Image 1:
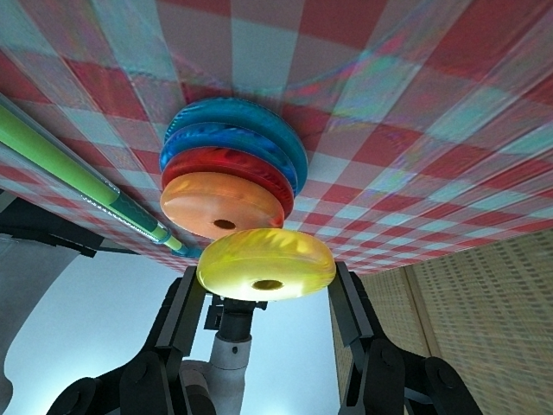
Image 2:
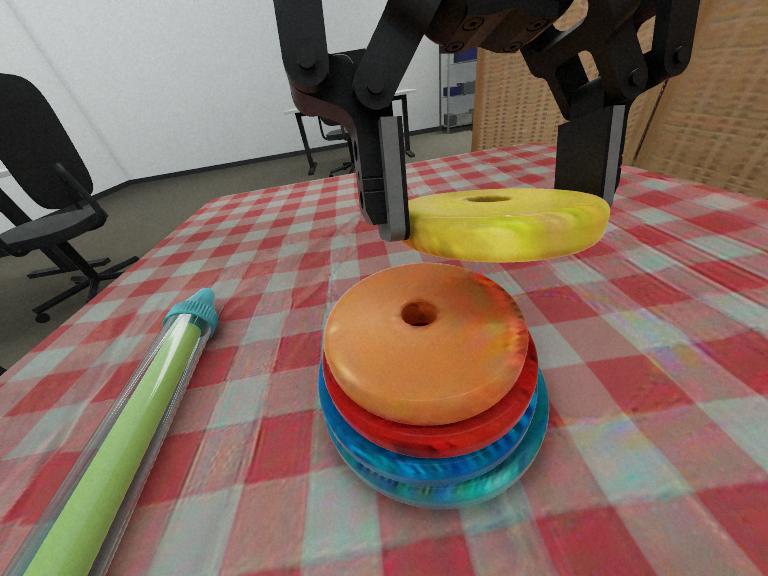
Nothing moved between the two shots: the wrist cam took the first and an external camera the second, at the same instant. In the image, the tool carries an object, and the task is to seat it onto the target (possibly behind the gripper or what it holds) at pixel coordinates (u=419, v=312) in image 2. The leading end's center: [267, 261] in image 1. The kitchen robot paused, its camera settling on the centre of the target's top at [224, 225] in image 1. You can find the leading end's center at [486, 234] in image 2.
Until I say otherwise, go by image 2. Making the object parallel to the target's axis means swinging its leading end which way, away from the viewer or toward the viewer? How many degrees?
13° away

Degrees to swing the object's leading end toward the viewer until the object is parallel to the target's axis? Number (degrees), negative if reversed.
-13

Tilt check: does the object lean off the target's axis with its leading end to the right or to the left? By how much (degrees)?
0°

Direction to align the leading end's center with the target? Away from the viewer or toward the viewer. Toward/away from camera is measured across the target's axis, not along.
toward

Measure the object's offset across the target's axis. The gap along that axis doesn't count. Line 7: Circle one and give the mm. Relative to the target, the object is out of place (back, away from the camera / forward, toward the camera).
Back, away from the camera, 23 mm
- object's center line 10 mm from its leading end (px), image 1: [267, 277]
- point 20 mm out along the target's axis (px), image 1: [218, 251]
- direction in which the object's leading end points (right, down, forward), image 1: [-0.04, -0.74, 0.67]
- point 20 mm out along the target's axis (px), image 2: [416, 275]
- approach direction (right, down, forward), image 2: [0.13, 0.79, 0.60]
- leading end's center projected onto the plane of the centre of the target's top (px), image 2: [481, 282]
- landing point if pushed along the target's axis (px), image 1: [271, 223]

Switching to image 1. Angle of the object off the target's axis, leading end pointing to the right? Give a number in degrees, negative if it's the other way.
-4

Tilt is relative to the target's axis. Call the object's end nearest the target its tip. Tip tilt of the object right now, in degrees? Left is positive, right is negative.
+4°
